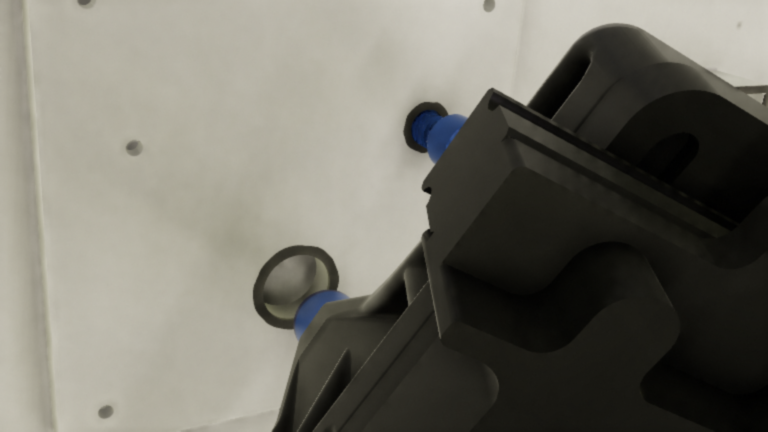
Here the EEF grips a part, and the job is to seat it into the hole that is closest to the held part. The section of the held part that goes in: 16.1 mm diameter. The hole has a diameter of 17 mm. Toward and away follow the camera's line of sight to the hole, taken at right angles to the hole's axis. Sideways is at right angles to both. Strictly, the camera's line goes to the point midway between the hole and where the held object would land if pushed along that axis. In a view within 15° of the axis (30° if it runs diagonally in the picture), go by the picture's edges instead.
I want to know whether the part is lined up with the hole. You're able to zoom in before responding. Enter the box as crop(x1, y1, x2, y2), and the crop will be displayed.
crop(200, 180, 420, 400)
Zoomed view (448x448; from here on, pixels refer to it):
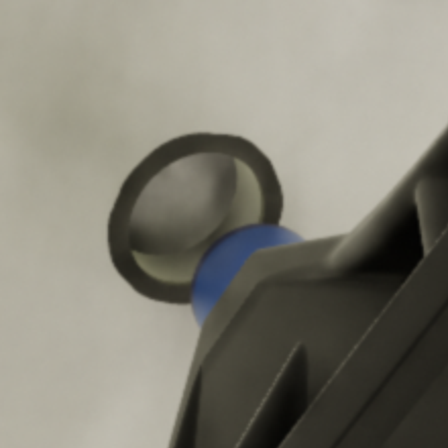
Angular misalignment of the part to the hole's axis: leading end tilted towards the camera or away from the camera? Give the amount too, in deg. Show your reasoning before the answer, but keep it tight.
If it were straight, the part would be seen about 38° from end-on
It's seen about 21° from end-on
Its back end leans 38 - 21 = 17° towards the camera, so its leading end points away from the camera
Answer: Away, 17 degrees
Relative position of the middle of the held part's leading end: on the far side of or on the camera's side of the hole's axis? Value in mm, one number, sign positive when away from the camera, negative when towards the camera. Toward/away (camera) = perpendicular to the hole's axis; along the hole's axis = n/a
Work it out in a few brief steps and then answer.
Leading end at (257, 289), hole at (197, 219)
Gap along the axis ≈ 5.7 mm
Pushed straight in, it lands at (237, 267)
Its miss has a component of 62.0 px away from the camera
Scale that way ≈ 6.84 px/mm
Offset = 62.0 / 6.84 = 9.1 mm
Answer: +9.1
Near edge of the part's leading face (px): (213, 241)
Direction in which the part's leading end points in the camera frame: [-0.30, -0.14, 0.94]
